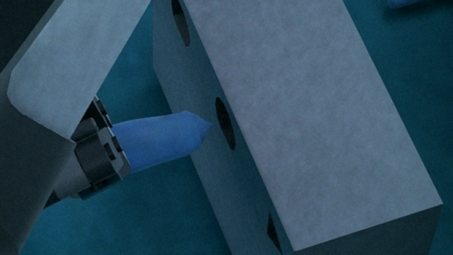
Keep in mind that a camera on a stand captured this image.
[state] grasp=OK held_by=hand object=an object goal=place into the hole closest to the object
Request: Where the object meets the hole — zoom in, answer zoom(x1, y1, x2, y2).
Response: zoom(100, 30, 290, 220)
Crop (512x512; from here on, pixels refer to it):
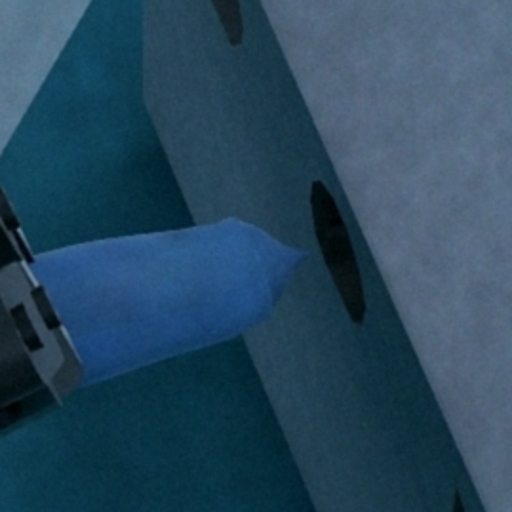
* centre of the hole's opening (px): [337, 253]
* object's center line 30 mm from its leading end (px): [81, 314]
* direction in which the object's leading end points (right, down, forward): [0.93, -0.25, 0.25]
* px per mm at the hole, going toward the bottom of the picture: 8.1
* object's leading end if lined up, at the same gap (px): [311, 261]
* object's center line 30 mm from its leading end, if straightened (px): [82, 322]
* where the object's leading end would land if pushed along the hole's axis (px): [339, 244]

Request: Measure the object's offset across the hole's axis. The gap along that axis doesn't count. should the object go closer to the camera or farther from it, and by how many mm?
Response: farther from the camera, 2.7 mm

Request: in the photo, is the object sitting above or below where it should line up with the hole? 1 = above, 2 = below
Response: 1

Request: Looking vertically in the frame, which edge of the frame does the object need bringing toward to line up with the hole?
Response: The bottom edge

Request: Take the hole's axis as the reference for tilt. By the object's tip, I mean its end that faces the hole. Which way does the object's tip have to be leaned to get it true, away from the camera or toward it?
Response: Toward

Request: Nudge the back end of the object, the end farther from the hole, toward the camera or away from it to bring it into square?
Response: Away from it

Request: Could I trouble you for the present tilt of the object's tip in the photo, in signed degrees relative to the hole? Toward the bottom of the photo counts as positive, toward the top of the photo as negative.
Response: +2°

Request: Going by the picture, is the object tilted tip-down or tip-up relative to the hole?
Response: tip-down
